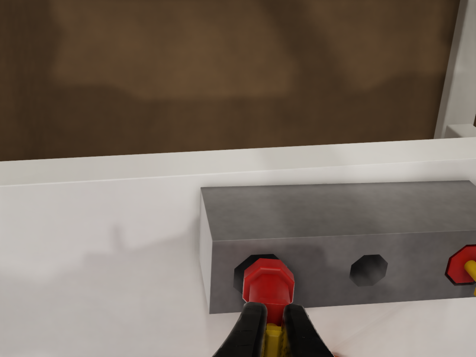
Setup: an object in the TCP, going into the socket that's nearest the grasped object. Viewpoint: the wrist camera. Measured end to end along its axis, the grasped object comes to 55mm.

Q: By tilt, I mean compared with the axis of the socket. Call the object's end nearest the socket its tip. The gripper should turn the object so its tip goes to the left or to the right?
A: So the tip goes to the left.
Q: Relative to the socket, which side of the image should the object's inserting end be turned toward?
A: Left
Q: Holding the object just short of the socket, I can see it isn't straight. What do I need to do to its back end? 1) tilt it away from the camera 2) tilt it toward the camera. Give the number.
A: 1
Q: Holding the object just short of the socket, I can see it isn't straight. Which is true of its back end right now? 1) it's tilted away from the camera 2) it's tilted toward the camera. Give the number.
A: 2
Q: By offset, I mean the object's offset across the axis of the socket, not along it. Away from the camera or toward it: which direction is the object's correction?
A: Away from the camera.
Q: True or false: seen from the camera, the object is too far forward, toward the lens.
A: True
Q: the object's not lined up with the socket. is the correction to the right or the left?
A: to the left
